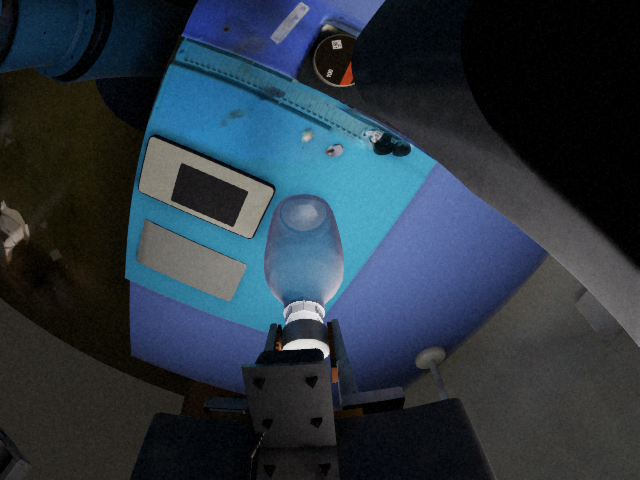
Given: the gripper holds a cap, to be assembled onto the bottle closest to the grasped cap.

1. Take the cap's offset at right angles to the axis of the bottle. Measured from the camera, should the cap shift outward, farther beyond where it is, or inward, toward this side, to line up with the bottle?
Inward
